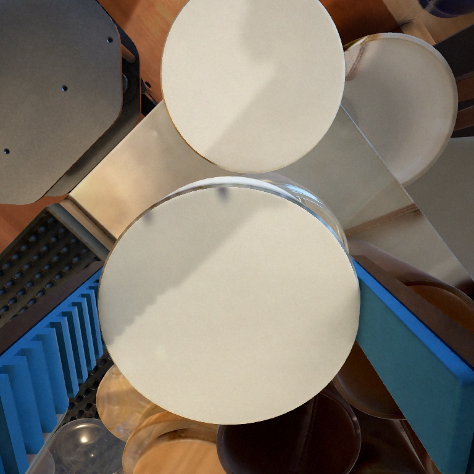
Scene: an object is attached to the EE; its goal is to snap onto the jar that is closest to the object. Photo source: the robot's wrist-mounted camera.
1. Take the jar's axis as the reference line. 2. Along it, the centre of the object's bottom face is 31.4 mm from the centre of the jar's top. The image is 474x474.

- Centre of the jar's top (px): x=278, y=265
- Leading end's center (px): x=230, y=282
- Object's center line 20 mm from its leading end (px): x=229, y=316
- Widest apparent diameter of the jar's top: 144 px
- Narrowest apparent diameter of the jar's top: 133 px
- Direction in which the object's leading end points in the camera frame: [0.00, -0.25, 0.97]
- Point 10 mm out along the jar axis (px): x=281, y=275
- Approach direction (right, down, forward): [0.00, -0.26, 0.97]
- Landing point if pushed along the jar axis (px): x=231, y=250
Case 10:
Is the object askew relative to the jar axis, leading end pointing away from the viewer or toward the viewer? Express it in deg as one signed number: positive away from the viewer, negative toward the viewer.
0.1
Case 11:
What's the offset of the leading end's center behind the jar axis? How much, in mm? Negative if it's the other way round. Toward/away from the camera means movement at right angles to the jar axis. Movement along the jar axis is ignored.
-9.3
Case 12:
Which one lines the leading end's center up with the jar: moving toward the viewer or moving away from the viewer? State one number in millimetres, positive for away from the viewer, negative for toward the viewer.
9.3
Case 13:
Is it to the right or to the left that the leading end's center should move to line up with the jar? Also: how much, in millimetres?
Right, 16.7 mm
